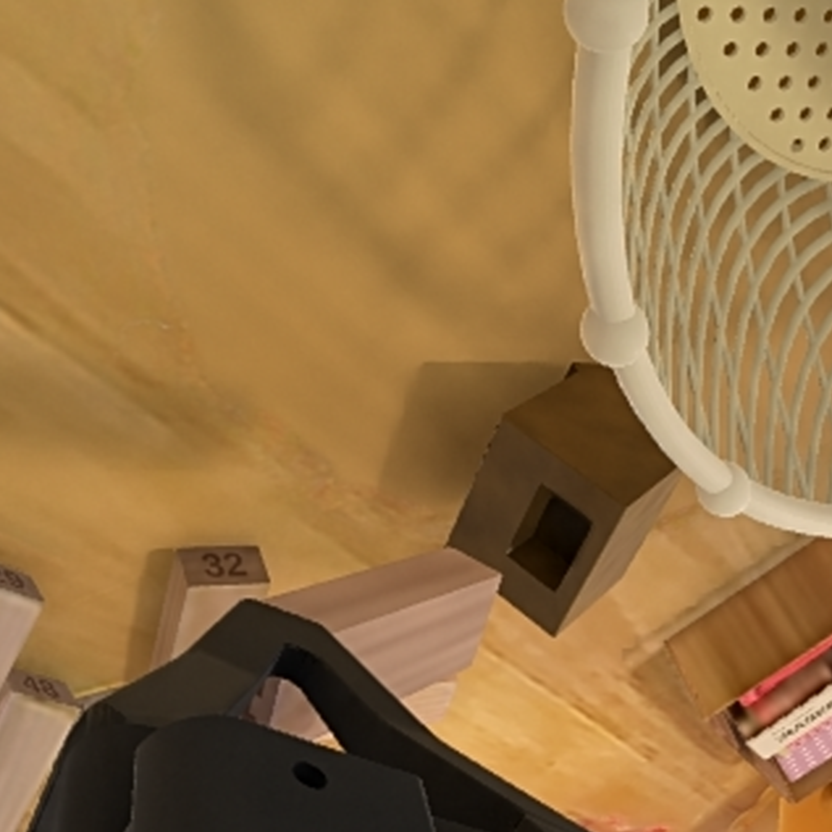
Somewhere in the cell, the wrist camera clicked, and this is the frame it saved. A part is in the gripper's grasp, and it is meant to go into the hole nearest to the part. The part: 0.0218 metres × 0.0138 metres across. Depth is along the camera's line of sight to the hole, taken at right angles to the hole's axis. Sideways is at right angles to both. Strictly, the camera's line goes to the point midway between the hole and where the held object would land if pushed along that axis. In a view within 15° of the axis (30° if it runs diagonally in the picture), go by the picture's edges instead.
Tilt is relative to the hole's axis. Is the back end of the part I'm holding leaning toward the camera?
Yes.

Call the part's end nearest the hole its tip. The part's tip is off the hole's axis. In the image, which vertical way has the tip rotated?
Down

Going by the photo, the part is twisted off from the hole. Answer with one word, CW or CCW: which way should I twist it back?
CW

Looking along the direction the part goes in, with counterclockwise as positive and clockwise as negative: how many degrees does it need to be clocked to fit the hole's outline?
-13.4°

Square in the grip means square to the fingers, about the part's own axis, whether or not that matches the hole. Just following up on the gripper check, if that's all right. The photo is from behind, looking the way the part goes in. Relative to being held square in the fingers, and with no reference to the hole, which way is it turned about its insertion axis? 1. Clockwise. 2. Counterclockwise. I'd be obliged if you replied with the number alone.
2
